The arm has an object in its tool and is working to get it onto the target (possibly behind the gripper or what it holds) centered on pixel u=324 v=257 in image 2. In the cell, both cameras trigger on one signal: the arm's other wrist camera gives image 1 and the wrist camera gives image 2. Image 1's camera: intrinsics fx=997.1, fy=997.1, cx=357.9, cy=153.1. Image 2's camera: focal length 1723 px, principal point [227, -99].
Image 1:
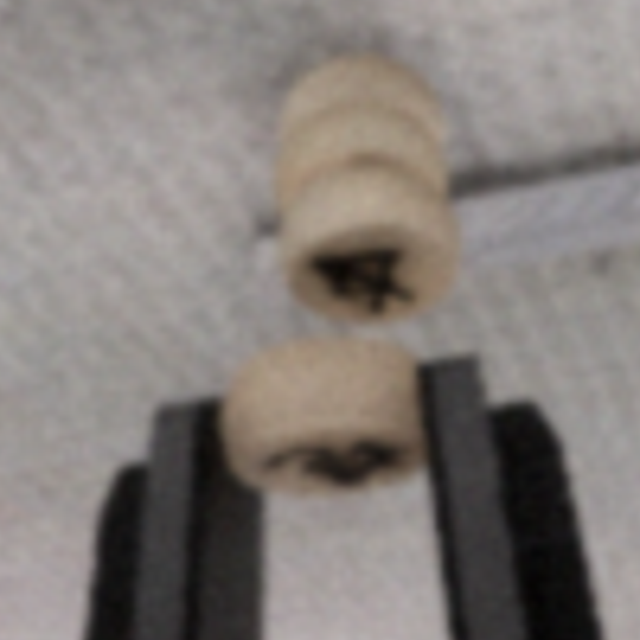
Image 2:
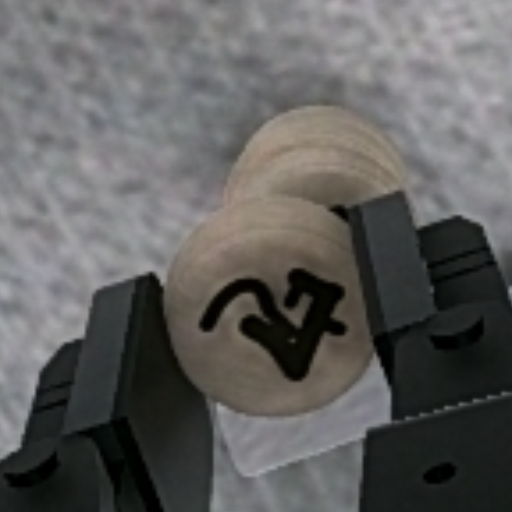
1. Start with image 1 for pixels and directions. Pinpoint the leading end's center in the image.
[328, 374]
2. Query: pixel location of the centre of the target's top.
[371, 279]
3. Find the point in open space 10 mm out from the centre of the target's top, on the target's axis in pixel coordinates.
[375, 343]
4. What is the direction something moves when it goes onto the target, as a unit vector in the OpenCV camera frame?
[-0.04, -0.72, 0.69]
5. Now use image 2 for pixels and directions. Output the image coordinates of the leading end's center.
[272, 282]
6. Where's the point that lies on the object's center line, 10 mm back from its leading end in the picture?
[275, 324]
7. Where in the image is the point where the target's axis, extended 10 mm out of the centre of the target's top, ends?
[325, 285]
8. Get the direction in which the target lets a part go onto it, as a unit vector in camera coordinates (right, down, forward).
[0.04, -0.14, 0.99]
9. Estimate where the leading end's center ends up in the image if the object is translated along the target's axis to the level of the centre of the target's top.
[273, 237]
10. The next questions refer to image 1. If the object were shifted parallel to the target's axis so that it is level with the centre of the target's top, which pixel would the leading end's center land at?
[325, 265]
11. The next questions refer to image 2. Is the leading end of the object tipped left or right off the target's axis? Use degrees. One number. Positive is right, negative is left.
-3
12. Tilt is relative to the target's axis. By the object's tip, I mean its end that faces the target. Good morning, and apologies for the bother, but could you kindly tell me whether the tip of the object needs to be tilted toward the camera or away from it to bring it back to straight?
Away
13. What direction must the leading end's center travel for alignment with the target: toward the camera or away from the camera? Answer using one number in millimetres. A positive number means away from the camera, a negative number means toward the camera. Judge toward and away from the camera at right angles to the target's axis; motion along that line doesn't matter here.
2.7
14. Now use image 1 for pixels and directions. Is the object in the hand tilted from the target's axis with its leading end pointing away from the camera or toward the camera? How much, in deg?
toward, 7 deg
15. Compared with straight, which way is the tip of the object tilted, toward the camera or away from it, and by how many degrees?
Toward the camera, 7°
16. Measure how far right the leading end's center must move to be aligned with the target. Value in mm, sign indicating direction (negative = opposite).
6.0
